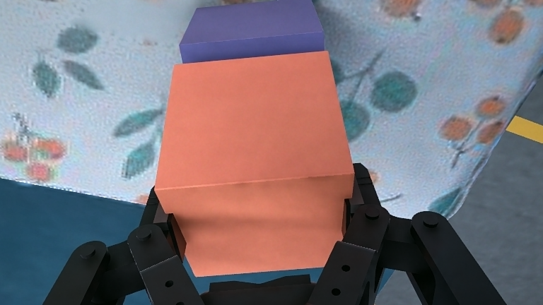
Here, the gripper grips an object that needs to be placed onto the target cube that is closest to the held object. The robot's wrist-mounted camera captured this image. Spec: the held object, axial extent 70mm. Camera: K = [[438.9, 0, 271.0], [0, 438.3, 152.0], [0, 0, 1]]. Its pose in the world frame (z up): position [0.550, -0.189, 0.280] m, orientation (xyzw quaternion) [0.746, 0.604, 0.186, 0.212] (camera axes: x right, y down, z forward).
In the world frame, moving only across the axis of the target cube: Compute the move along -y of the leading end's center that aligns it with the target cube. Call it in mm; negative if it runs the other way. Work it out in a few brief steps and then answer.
Move right ≈ 0.2 mm, along [0.22, 0.97, 0.00]
Move to the far side ≈ -0.1 mm, along [0.97, -0.22, 0.00]
y: 0.2 × 0.97 + -0.1 × -0.22 = 0.2 mm
So: -0.2
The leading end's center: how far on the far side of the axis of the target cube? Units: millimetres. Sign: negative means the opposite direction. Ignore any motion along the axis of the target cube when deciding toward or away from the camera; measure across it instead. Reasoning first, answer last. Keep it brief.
Leading end at (258, 112), target cube at (258, 103)
Gap along the axis ≈ 10.1 mm
Pushed straight on, it lands at (258, 104)
Its miss has a component of 0.3 px to the far side
Scale that way ≈ 1.7 px/mm
Offset = 0.3 / 1.7 = 0.2 mm
So: 0.2
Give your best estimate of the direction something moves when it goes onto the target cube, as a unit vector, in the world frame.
[0.00, 0.00, -1.00]
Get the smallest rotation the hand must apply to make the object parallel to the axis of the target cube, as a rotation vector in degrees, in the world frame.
[-2, -16, 0]
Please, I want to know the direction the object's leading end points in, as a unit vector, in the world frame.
[-0.28, 0.03, -0.96]
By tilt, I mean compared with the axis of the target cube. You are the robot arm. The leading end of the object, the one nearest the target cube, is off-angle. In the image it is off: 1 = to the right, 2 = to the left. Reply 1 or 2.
2
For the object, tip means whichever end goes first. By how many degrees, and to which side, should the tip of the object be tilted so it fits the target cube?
2° to the right
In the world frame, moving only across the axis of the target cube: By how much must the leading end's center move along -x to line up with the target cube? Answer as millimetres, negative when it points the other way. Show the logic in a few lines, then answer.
Move right ≈ 0.2 mm, along [0.22, 0.97, 0.00]
Move to the far side ≈ -0.1 mm, along [0.97, -0.22, 0.00]
x: 0.2 × 0.22 + -0.1 × 0.97 = -0.1 mm
So: 0.1
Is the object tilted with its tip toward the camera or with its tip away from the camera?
It's tilted 16° with its tip toward the camera.
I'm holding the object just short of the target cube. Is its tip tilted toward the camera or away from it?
Toward the camera.
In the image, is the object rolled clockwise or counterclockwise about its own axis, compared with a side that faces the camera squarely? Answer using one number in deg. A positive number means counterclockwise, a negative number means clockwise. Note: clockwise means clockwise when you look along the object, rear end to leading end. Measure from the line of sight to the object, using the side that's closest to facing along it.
4
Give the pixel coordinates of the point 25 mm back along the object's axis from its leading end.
(259, 149)
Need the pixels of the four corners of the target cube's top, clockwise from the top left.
(178, 44), (324, 30), (326, 154), (203, 165)
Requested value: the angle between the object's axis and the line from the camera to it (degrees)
44
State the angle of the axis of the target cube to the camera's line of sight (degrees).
26
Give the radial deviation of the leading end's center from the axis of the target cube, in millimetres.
0.2
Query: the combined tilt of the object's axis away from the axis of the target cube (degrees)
17
